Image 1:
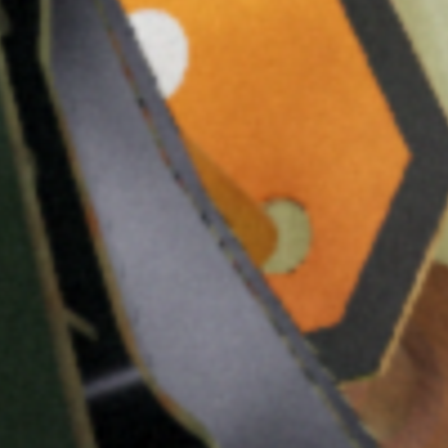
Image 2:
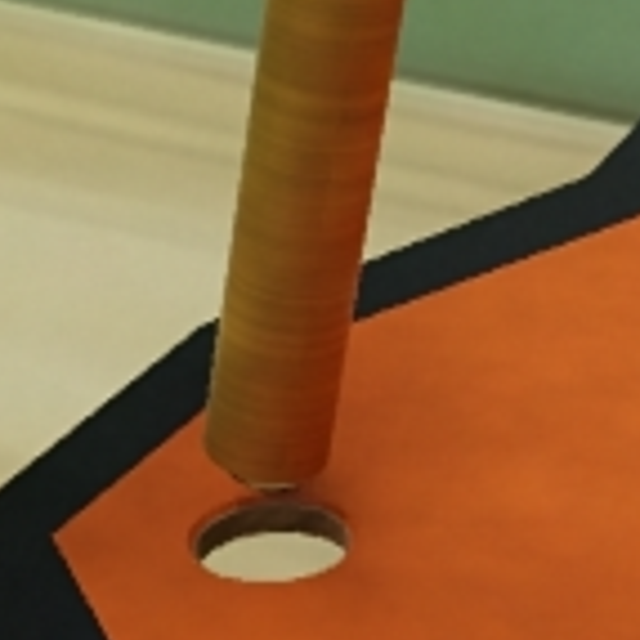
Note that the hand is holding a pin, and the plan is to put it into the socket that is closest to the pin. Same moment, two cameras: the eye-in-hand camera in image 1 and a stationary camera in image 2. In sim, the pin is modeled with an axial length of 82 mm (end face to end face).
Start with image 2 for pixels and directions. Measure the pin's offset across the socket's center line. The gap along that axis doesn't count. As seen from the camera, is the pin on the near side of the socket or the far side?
far

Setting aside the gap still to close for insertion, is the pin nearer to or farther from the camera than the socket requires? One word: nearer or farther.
farther

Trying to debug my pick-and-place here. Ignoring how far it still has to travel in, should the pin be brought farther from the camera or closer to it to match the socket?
Closer

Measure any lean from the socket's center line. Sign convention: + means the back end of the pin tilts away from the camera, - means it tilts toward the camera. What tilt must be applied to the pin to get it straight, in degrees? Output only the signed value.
+6

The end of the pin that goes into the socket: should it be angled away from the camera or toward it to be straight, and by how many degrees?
Toward the camera, 6°

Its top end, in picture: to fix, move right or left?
left

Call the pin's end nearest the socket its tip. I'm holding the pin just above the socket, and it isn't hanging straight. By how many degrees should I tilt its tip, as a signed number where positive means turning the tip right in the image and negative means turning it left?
11°

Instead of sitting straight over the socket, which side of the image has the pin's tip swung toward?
Left
